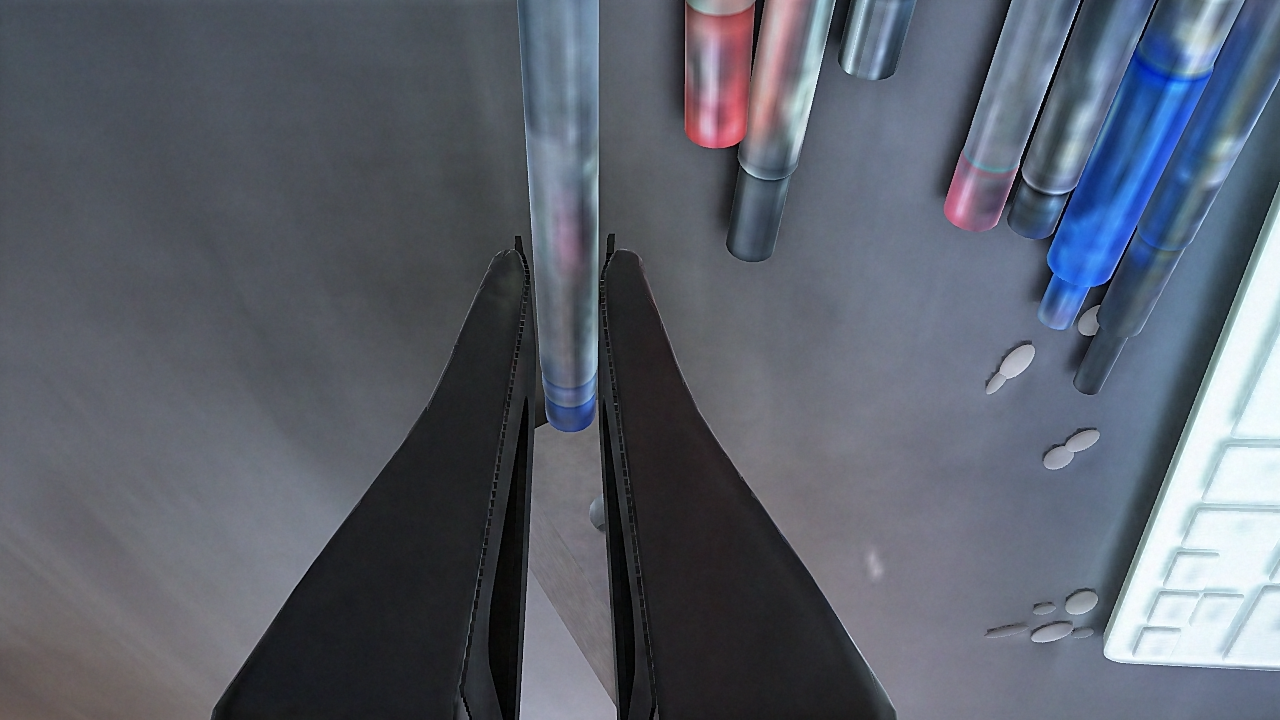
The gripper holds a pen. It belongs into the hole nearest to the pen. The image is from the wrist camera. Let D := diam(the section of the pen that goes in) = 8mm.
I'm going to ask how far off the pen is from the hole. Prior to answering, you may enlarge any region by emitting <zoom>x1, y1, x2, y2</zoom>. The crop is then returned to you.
<zoom>350, 240, 740, 630</zoom>
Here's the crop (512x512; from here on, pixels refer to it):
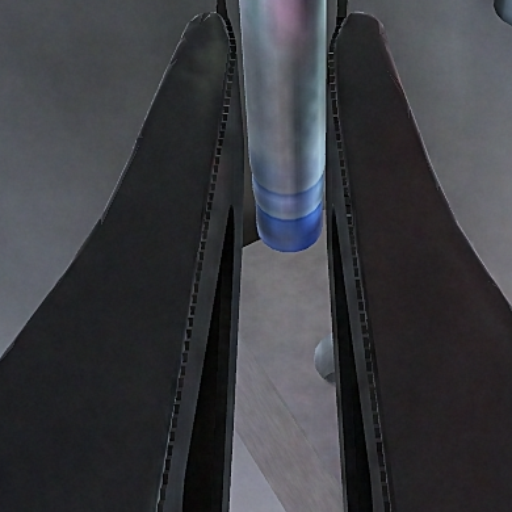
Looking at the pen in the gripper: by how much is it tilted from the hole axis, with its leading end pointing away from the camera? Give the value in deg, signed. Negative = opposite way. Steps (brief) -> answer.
If it were straight, the pen would be seen about 37° from end-on
It's seen about 37° from end-on
Its tail end leans 37 - 37 = 0°
Final answer: 0
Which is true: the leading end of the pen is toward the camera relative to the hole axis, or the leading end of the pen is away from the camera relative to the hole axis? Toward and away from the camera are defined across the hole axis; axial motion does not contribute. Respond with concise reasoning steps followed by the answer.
Leading end at (289, 228), hole at (347, 358)
Gap along the axis ≈ 35.2 mm
Pushed straight in, it lands at (294, 386)
Its miss has a component of 28.4 px toward the camera
Scale that way ≈ 6.31 px/mm
Offset = 28.4 / 6.31 = 4.5 mm
Final answer: Toward
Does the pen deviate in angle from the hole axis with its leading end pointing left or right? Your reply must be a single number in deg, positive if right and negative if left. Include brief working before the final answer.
Leading end at (289, 228)
30 mm back along its center line: (284, 49)
If it were straight, that would be at (284, 48)
The difference has a component of 0.2 px left
At about 9.95 px/mm, that's 0.2 / 9.95 = 0.0 mm
Its tail end leans asin(0.0 / 30) = 0° that way
Final answer: 0
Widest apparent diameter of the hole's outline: 68 px
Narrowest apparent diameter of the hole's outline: 57 px
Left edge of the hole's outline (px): (313, 358)
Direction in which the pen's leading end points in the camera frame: [-0.03, 0.64, 0.77]
